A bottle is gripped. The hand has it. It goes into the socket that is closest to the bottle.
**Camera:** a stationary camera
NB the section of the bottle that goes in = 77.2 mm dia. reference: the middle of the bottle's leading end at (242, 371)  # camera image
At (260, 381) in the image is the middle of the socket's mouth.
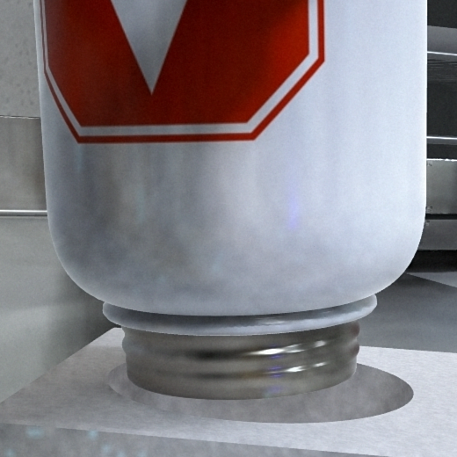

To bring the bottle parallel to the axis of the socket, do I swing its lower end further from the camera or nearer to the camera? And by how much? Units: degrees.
0°
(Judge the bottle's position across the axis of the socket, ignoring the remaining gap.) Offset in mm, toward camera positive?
5.5 mm
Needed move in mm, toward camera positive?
-5.5 mm
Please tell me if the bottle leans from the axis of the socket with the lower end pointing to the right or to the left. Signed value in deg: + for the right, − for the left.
+4
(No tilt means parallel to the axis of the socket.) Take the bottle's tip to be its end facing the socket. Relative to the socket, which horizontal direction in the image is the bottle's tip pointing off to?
Right
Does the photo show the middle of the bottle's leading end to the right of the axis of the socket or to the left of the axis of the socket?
left
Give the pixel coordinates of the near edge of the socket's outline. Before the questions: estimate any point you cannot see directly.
(259, 422)
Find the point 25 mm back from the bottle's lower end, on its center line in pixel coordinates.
(239, 272)
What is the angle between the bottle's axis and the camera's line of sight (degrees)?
77
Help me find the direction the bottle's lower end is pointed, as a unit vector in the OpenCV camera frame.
[0.03, 0.98, 0.20]
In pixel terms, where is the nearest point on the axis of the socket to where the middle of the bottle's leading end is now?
(261, 367)
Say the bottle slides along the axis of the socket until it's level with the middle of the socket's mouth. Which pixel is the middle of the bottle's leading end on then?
(241, 385)
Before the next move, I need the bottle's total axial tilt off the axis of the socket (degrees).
4
